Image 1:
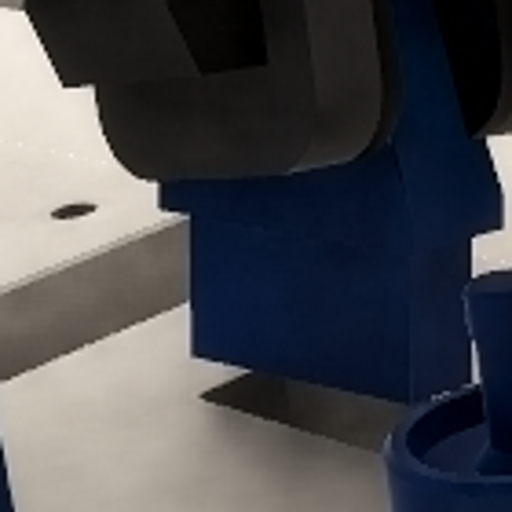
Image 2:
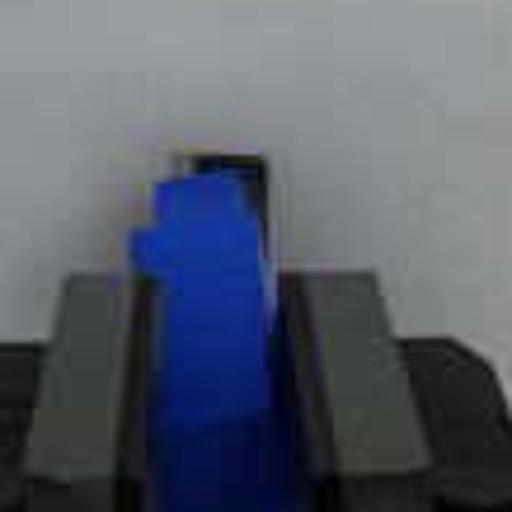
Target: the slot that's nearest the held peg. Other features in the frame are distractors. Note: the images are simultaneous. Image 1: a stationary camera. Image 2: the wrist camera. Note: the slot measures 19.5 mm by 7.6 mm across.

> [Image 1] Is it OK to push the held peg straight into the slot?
Not yet. Tilt the held peg's tail end 8° to the left and 6° nearer to the camera, pivoting on its leading end. Roll it 9° clockwise, as seen from its tail end. Then push it straight in.
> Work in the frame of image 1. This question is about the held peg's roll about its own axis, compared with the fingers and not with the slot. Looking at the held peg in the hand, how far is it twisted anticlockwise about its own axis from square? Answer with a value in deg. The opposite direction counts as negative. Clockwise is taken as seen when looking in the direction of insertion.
10
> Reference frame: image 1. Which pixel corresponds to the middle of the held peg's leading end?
[329, 369]
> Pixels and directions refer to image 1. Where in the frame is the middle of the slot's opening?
[335, 403]
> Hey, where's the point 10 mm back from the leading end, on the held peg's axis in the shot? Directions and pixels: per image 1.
[327, 216]
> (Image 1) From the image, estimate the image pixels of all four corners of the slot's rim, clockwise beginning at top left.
[194, 395], [281, 355], [483, 412], [395, 457]
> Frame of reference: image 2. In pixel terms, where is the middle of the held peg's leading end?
[216, 280]
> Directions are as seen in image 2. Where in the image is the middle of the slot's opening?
[220, 268]
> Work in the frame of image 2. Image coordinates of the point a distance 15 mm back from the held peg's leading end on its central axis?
[218, 386]
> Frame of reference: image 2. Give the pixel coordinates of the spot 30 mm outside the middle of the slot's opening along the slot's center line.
[147, 488]
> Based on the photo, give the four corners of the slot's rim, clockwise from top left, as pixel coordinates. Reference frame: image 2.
[168, 152], [266, 157], [270, 380], [175, 374]
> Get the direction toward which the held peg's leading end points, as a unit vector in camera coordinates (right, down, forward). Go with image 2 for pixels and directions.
[-0.03, -0.37, 0.93]
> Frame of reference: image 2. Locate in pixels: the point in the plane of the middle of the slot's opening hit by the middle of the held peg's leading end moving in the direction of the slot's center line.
[221, 266]
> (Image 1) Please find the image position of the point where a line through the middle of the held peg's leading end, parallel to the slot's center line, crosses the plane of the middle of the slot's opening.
[334, 402]
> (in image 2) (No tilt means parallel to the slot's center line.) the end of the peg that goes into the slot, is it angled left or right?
left
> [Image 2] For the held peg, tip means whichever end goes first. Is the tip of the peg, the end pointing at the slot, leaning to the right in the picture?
No
